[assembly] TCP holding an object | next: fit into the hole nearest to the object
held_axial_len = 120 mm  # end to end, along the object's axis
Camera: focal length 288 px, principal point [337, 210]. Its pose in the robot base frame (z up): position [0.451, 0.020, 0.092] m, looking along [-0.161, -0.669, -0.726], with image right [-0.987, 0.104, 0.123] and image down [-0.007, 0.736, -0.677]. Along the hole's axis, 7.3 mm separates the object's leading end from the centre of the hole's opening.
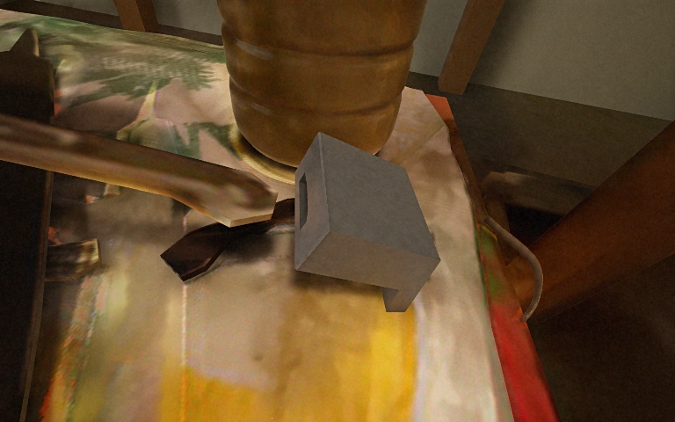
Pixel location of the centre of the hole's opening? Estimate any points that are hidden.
[303, 198]
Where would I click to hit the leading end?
[277, 204]
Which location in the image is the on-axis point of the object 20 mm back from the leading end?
[192, 187]
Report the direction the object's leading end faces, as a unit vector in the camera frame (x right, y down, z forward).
[0.91, 0.20, 0.37]
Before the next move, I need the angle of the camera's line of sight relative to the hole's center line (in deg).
71.9
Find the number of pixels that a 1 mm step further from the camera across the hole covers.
1.1
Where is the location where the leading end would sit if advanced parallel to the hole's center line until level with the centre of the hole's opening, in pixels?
[302, 212]
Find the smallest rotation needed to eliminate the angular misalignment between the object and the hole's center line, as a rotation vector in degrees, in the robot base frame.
[0, -5, 0]
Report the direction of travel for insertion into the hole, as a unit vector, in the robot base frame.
[-0.92, 0.00, -0.38]
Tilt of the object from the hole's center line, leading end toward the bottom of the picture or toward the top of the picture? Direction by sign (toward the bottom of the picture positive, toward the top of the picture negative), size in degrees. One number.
-4.2
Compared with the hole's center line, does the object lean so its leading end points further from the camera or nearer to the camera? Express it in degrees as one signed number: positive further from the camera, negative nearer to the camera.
-3.4
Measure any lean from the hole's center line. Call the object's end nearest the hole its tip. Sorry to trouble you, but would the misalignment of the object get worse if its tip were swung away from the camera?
No
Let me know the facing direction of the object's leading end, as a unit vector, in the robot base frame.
[-0.96, -0.01, -0.29]
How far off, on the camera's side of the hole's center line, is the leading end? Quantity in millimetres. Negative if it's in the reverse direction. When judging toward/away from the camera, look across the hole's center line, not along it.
3.2
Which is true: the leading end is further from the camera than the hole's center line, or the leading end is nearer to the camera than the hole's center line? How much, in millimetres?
3.2 mm nearer
